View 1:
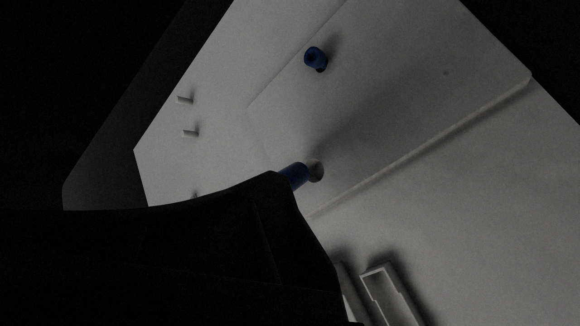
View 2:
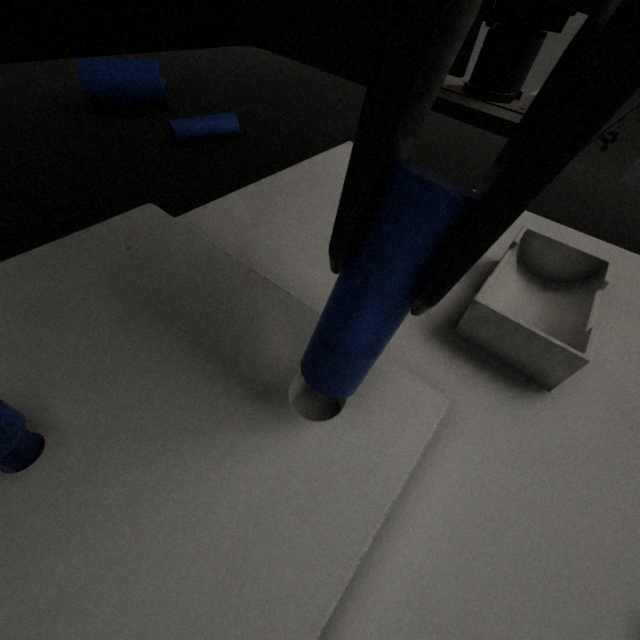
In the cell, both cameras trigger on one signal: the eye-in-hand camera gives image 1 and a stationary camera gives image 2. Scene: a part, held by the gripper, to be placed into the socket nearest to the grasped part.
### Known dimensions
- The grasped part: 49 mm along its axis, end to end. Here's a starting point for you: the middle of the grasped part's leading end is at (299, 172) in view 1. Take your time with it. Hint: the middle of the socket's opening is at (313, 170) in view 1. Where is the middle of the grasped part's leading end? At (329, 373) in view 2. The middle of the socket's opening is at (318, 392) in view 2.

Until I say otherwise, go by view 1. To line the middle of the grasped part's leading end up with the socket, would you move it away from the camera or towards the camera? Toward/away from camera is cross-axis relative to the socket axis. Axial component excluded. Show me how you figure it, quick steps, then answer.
View 1: leading end at (299, 172), socket at (313, 170)
View 2: leading end at (329, 373), socket at (318, 392)
Let g be the gap along the axis, d the offset away from view 1's camera, and s the offset downward in view 1
s ≈ 1.1 mm
In view 1 it looks 9.3 mm out along the axis: 0.53 g + 0.85 d = 9.3
In view 2 it looks 5.1 mm out along the axis: 0.45 g - 0.78 d + 0.44 s = 5.1
Solving: g = 14.0 mm, d = 2.2 mm
=> Towards
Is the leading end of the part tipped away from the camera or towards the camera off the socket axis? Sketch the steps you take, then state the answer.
Leading end at (299, 172)
10 mm back along its center line: (291, 177)
If it were straight, that would be at (290, 173)
The difference has a component of 0.9 px towards the camera
At about 1.26 px/mm, that's 0.9 / 1.26 = 0.7 mm
Its rear end leans asin(0.7 / 10) = 4° that way, so its leading end points away from the camera
=> Away
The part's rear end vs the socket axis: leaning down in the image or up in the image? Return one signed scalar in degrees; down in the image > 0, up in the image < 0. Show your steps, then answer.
Leading end at (299, 172)
10 mm back along its center line: (291, 177)
If it were straight, that would be at (290, 173)
The difference has a component of 4.7 px down in the image
At about 1.58 px/mm, that's 4.7 / 1.58 = 3.0 mm
Its rear end leans asin(3.0 / 10) = 17° that way, so its leading end points up in the image
=> 17
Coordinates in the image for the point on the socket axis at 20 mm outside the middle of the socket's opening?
(296, 171)
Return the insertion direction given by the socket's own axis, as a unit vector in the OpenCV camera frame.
[0.61, 0.01, 0.79]
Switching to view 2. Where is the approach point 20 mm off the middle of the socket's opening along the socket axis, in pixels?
(324, 354)
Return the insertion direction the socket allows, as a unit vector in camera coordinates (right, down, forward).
[-0.08, 0.64, 0.77]
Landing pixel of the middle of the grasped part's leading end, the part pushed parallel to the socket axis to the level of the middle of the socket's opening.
(324, 397)
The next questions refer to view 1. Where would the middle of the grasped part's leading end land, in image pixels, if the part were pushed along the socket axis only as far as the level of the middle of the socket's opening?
(310, 172)
